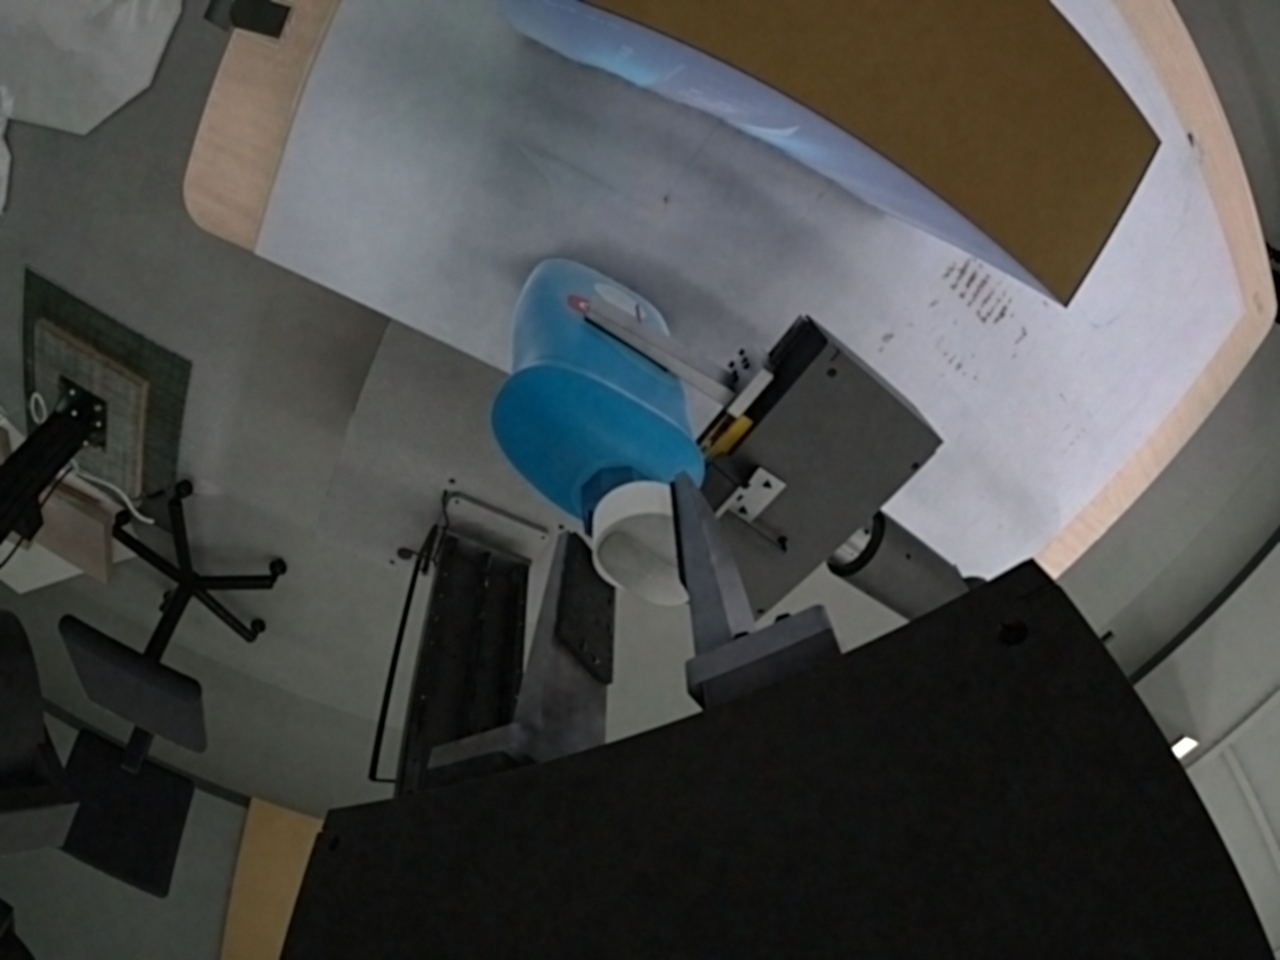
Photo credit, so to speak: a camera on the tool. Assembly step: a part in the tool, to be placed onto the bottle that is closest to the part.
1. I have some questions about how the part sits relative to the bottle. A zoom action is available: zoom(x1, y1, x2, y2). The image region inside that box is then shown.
zoom(540, 400, 760, 620)
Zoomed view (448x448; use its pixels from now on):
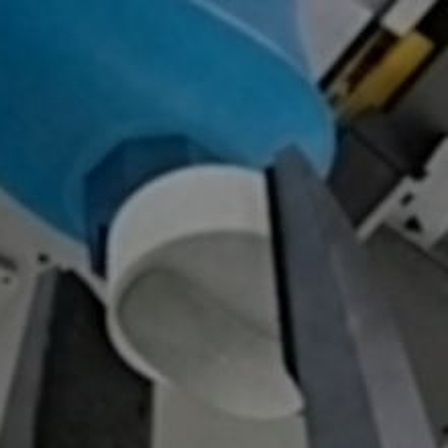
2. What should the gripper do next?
Move the part 7.2 mm left and 2.2 mm away from the camera. Then guide it straight on.
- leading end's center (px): [209, 246]
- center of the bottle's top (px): [163, 243]
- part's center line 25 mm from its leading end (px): [223, 362]
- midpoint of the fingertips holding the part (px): [206, 272]
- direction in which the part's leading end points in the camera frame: [-0.08, -0.60, 0.80]
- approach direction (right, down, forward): [-0.09, -0.61, 0.79]
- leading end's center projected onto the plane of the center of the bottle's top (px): [207, 228]
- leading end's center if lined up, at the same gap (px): [165, 261]
